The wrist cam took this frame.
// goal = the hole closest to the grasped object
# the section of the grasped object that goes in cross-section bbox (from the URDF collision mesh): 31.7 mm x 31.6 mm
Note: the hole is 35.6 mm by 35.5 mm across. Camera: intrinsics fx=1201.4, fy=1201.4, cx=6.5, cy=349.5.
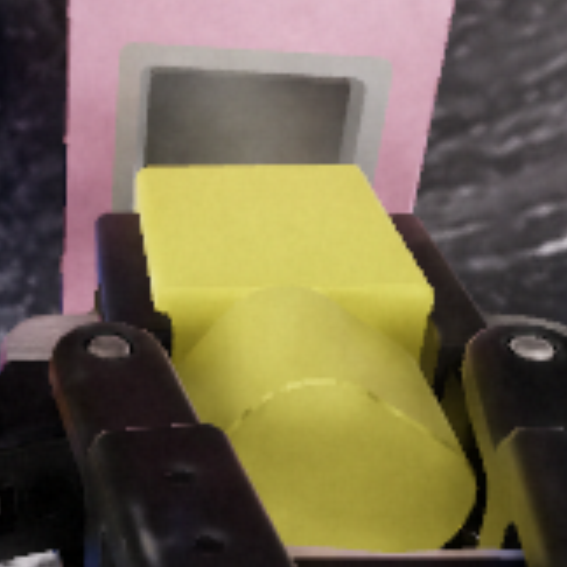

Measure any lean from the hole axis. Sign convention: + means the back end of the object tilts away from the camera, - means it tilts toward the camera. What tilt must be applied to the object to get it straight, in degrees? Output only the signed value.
+1.9
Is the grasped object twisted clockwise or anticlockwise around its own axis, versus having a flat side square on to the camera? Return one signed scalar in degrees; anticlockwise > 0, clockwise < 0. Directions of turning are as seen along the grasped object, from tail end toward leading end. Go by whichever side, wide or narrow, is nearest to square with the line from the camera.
-19.3
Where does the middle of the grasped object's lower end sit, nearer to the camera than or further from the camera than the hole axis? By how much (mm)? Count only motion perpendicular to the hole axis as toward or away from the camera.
further, 1.4 mm
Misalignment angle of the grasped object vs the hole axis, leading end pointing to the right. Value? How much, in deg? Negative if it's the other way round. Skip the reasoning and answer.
-9.1
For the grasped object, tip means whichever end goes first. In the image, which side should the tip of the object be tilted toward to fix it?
Right
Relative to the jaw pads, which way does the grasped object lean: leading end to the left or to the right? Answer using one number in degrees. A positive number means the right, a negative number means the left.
-0.4
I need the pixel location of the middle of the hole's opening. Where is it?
(241,174)
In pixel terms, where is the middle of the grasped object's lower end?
(241,266)
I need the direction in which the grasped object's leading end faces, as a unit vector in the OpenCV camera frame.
[0.03, -0.50, 0.86]
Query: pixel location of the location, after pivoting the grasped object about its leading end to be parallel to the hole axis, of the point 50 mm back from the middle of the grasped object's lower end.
(230,476)
